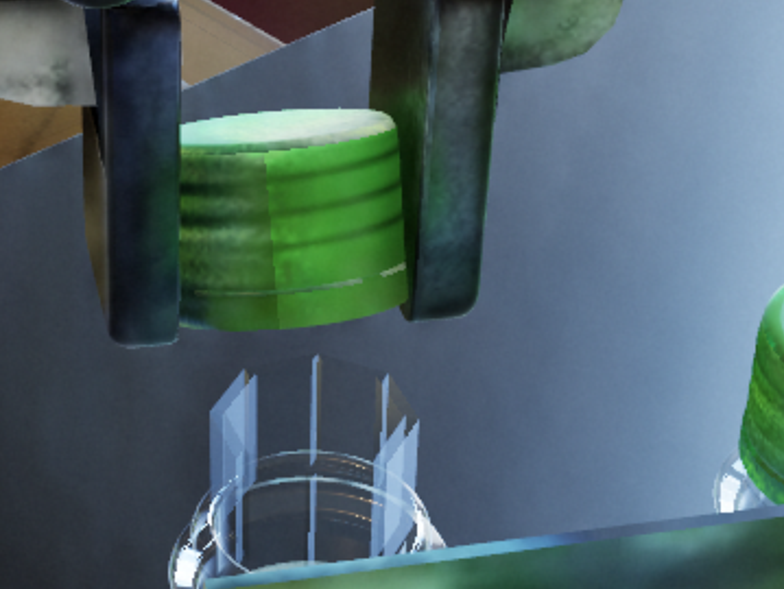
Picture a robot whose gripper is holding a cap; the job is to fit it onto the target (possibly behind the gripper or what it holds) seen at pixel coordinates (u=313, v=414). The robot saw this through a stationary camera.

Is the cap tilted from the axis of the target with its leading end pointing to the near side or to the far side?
near side

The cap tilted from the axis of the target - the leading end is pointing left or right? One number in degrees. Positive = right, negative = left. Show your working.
Leading end at (285, 302)
10 mm back along its center line: (277, 203)
If it were straight, that would be at (286, 218)
The difference has a component of 9.9 px left
At about 10.23 px/mm, that's 9.9 / 10.23 = 1.0 mm
Its tail end leans asin(1.0 / 10) = 6° that way, so its leading end points right
Answer: 6

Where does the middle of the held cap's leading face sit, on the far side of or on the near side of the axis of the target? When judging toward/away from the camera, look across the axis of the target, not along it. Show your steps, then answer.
Leading end at (285, 302), target at (313, 414)
Gap along the axis ≈ 8.0 mm
Pushed straight on, it lands at (284, 367)
Its miss has a component of 47.2 px to the far side
Scale that way ≈ 6.02 px/mm
Offset = 47.2 / 6.02 = 7.8 mm
Answer: far side

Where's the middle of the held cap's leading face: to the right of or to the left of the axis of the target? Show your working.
Leading end at (285, 302), target at (313, 414)
Gap along the axis ≈ 8.0 mm
Pushed straight on, it lands at (284, 367)
Its miss has a component of 29.6 px left
Scale that way ≈ 9.96 px/mm
Offset = 29.6 / 9.96 = 3.0 mm
Answer: left

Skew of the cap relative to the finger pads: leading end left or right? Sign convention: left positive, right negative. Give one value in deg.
-2

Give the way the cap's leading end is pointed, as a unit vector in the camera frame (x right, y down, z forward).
[0.09, 0.96, 0.28]

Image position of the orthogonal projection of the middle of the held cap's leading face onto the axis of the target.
(315, 349)

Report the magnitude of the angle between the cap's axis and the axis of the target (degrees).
24 degrees
